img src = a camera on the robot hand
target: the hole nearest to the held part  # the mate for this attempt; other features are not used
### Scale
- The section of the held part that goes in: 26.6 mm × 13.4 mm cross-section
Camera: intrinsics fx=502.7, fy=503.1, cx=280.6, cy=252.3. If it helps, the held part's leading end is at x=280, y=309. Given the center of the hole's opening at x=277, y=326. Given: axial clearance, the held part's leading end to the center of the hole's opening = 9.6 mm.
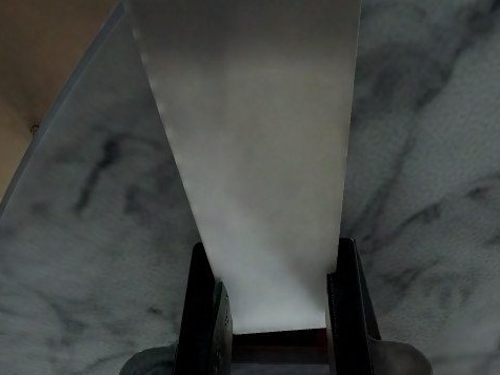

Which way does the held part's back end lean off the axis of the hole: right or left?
left

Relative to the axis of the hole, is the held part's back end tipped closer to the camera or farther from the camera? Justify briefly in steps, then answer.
If it were straight, the held part would be seen about 42° from end-on
It's seen about 25° from end-on
Its back end leans 42 - 25 = 17° closer to the camera, so its leading end points farther from the camera
Answer: closer

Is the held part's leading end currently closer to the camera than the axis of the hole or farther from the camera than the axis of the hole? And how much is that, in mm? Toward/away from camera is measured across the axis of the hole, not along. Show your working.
Leading end at x=280, y=309, hole at x=277, y=326
Gap along the axis ≈ 9.6 mm
Pushed straight in, it lands at x=276, y=331
Its miss has a component of 5.3 px closer to the camera
Scale that way ≈ 2.67 px/mm
Offset = 5.3 / 2.67 = 2.0 mm
Answer: 2.0 mm closer

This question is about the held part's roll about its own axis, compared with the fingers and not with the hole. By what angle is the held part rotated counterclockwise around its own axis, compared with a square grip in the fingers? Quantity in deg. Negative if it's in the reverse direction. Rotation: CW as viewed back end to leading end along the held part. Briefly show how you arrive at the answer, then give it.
Across its leading end, its midline runs from x=232, y=313 to x=328, y=305
Square in the fingers, that would run from x=232, y=311 to x=328, y=308
So it's rolled about 3° counterclockwise
Answer: 3

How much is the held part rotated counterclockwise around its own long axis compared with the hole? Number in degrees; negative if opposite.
1
